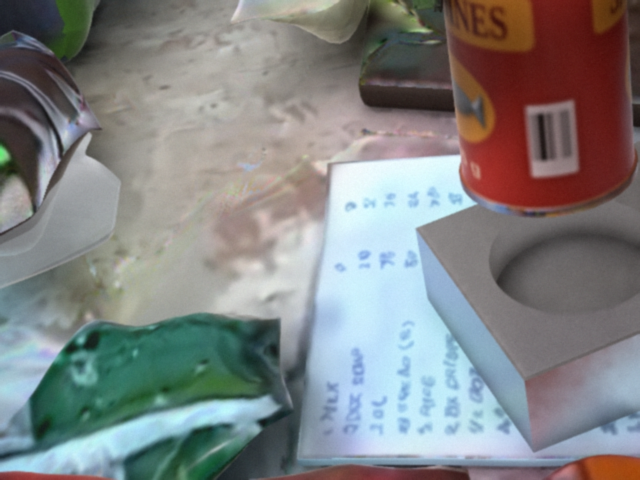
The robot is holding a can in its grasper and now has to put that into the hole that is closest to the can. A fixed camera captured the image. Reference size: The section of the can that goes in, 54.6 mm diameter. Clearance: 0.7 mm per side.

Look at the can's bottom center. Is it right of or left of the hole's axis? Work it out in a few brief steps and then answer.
Bottom at (548, 170), hole at (575, 253)
Gap along the axis ≈ 37.9 mm
Pushed straight in, it lands at (557, 261)
Its miss has a component of 18.2 px left
Scale that way ≈ 3.13 px/mm
Offset = 18.2 / 3.13 = 5.8 mm
Answer: Left
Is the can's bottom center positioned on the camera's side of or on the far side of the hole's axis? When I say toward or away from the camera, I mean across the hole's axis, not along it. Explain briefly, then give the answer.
Bottom at (548, 170), hole at (575, 253)
Gap along the axis ≈ 37.9 mm
Pushed straight in, it lands at (557, 261)
Its miss has a component of 5.7 px towards the camera
Scale that way ≈ 2.08 px/mm
Offset = 5.7 / 2.08 = 2.7 mm
Answer: Camera's side
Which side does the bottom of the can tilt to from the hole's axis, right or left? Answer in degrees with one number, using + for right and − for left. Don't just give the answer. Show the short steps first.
Bottom at (548, 170)
50 mm back along its center line: (536, 24)
If it were straight, that would be at (534, 37)
The difference has a component of 2.8 px right
At about 3.47 px/mm, that's 2.8 / 3.47 = 0.8 mm
Its back end leans asin(0.8 / 50) = 1° that way, so its bottom points left
Answer: -1
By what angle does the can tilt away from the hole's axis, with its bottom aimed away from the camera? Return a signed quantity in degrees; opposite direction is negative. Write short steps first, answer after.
Bottom at (548, 170)
50 mm back along its center line: (536, 24)
If it were straight, that would be at (534, 37)
The difference has a component of 13.3 px away from the camera
At about 1.96 px/mm, that's 13.3 / 1.96 = 6.8 mm
Its back end leans asin(6.8 / 50) = 8° that way, so its bottom points towards the camera
Answer: -8
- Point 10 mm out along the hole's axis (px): (573, 230)
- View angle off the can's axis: 59°
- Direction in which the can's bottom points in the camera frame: [0.14, 0.83, 0.54]
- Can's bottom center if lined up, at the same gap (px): (566, 162)
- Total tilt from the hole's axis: 8°
